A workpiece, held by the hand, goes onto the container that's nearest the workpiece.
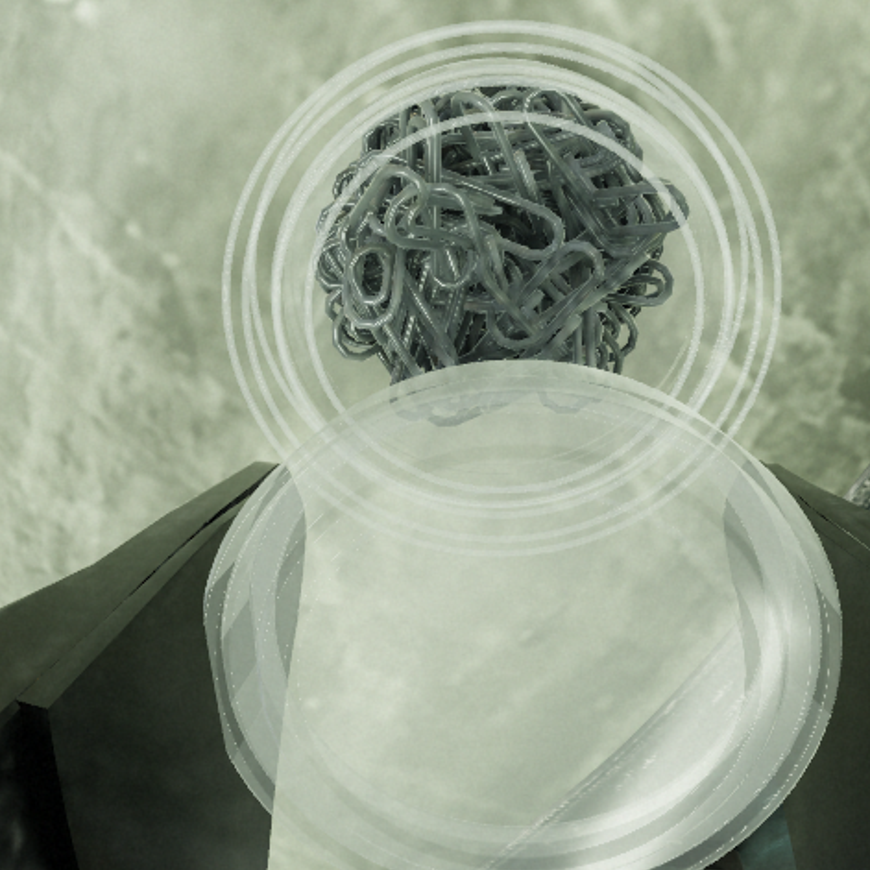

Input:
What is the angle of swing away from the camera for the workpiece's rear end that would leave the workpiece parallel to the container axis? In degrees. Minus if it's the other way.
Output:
15

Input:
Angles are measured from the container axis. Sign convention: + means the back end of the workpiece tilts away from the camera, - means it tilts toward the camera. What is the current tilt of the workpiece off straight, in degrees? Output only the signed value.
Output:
-15

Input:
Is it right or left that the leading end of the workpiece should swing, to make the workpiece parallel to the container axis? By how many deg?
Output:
2° left

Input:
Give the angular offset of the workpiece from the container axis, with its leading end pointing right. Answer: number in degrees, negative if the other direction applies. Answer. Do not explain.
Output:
2

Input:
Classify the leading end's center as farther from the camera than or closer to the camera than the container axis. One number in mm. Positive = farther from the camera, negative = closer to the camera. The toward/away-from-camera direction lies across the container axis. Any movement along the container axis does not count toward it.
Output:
29.0

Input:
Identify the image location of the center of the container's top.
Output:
[507, 321]

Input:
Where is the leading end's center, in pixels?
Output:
[521, 646]

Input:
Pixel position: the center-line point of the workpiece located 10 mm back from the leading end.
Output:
[523, 701]

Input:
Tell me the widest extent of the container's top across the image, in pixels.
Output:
469

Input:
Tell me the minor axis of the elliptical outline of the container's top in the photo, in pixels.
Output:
443

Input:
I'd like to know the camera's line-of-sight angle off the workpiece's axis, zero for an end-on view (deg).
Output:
30

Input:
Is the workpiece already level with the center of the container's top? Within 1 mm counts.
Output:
No

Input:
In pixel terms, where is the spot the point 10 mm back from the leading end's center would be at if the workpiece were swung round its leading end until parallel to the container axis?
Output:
[530, 721]
